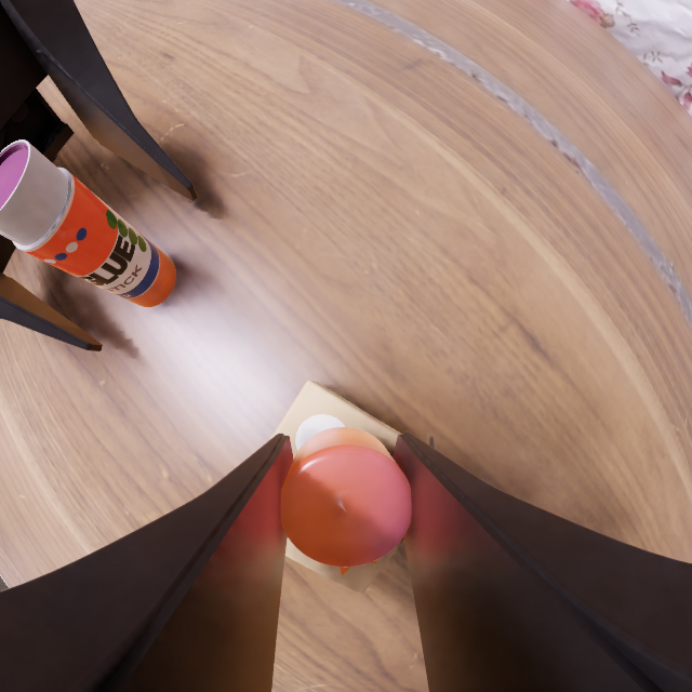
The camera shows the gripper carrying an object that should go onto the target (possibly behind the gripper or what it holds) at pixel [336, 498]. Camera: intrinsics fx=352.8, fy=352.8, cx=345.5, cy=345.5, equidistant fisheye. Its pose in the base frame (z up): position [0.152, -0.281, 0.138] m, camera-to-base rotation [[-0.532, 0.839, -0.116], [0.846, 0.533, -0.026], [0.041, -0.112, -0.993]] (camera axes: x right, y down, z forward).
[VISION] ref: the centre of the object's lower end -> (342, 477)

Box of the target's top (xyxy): [220, 377, 454, 596]
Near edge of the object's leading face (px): (338, 426)
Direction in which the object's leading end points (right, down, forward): [-0.04, 0.09, 1.00]
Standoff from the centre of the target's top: 4.6 mm
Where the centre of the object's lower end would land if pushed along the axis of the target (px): (342, 472)
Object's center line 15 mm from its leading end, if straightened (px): (344, 494)
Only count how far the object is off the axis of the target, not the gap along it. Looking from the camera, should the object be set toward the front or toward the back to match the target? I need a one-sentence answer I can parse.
It should be set toward the back.
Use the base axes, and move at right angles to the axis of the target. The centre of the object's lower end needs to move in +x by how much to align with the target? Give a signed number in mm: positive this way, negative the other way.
7.2
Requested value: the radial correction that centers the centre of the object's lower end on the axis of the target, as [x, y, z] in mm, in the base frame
[7.2, 2.6, 0.0]
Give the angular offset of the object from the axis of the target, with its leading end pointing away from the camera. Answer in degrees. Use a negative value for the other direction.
-1
